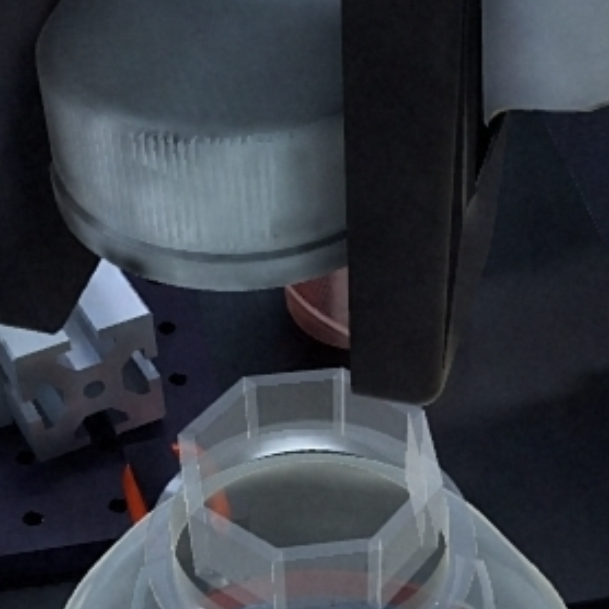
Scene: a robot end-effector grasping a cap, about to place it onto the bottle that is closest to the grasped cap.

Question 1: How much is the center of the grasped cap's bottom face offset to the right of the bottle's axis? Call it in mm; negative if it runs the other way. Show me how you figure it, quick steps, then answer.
Leading end at (237, 177), bottle at (309, 458)
Gap along the axis ≈ 18.7 mm
Pushed straight on, it lands at (251, 355)
Its miss has a component of 52.6 px to the left
Scale that way ≈ 11.32 px/mm
Offset = 52.6 / 11.32 = 4.6 mm
So: -4.6

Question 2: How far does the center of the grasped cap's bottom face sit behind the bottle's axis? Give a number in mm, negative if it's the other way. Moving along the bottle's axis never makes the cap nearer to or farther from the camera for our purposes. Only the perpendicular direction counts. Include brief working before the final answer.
Leading end at (237, 177), bottle at (309, 458)
Gap along the axis ≈ 18.7 mm
Pushed straight on, it lands at (251, 355)
Its miss has a component of 105.6 px away from the viewer
Scale that way ≈ 8.0 px/mm
Offset = 105.6 / 8.0 = 13.2 mm
So: +13.2

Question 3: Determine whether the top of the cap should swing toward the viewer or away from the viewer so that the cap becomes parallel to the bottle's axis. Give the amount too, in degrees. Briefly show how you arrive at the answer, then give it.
Leading end at (237, 177)
10 mm back along its center line: (227, 57)
If it were straight, that would be at (228, 59)
The difference has a component of 1.5 px away from the viewer
At about 7.56 px/mm, that's 1.5 / 7.56 = 0.2 mm
Its top leans asin(0.2 / 10) = 1° that way, so its leading end points toward the viewer
So: Toward, 1°

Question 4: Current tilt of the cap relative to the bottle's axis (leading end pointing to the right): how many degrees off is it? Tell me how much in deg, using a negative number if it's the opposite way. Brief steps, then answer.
Leading end at (237, 177)
10 mm back along its center line: (227, 57)
If it were straight, that would be at (228, 59)
The difference has a component of 1.3 px to the left
At about 13.68 px/mm, that's 1.3 / 13.68 = 0.1 mm
Its top leans asin(0.1 / 10) = 1° that way, so its leading end points to the right
So: +1

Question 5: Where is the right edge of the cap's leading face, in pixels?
(416, 172)
